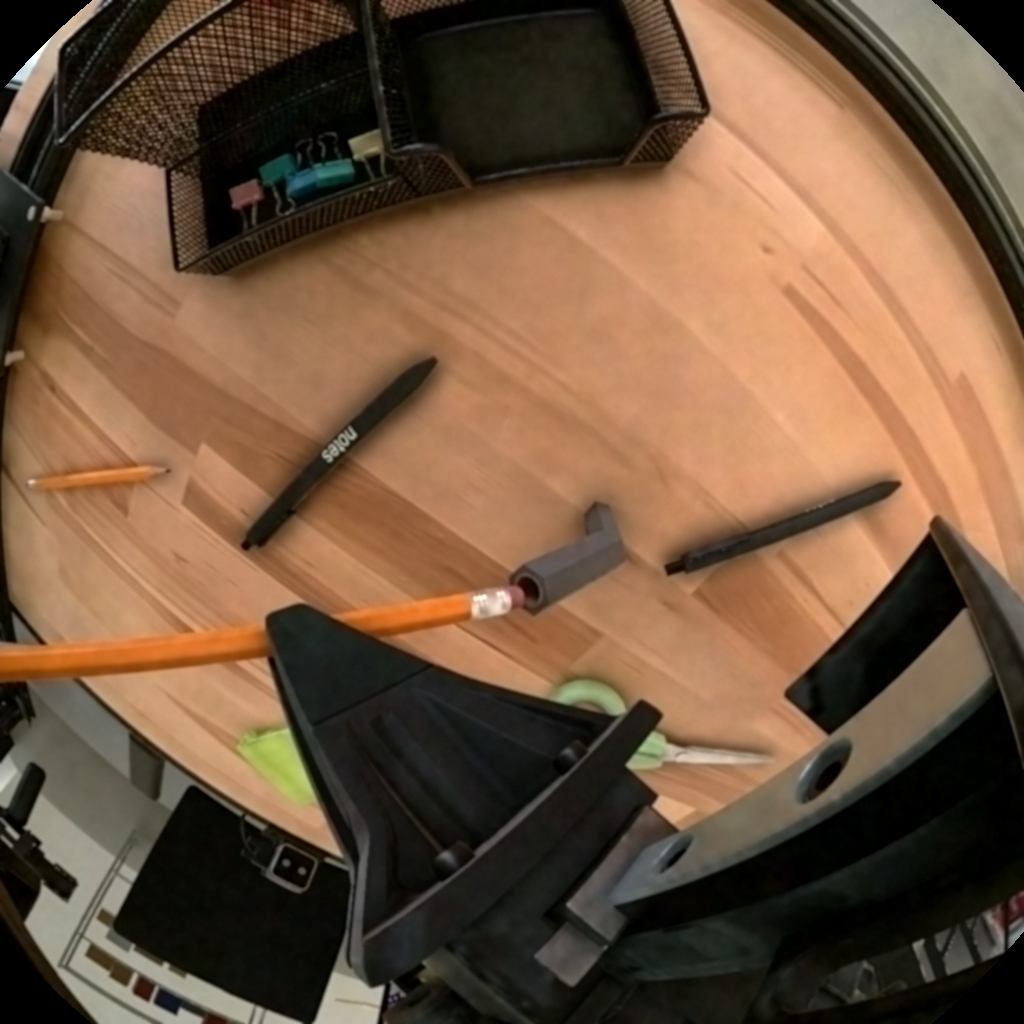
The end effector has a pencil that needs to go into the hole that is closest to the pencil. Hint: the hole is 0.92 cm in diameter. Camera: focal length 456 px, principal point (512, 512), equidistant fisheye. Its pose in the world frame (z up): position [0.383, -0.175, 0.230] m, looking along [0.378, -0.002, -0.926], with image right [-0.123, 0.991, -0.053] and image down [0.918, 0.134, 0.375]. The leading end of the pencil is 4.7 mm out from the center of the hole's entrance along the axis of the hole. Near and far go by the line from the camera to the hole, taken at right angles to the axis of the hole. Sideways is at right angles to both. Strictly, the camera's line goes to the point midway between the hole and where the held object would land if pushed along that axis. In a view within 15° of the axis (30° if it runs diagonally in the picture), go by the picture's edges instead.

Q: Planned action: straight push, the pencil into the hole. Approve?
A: Not yet. Swing the pencil's rear end 12° toward the bottom of the picture and 8° to the near side, pivoting on its leading end. Then guide it straight in.
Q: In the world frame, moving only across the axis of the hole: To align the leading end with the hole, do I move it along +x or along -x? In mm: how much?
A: 0 mm
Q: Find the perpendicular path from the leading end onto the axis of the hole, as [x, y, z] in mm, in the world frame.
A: [-0.3, -0.3, -0.2]
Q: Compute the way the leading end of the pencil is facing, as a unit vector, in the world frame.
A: [0.07, 0.79, -0.61]
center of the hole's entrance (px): (528, 590)
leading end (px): (518, 596)
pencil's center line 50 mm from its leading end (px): (353, 627)
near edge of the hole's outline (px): (537, 585)
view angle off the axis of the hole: 45°
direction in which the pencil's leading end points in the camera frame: [0.81, -0.06, 0.59]
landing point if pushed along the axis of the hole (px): (528, 591)
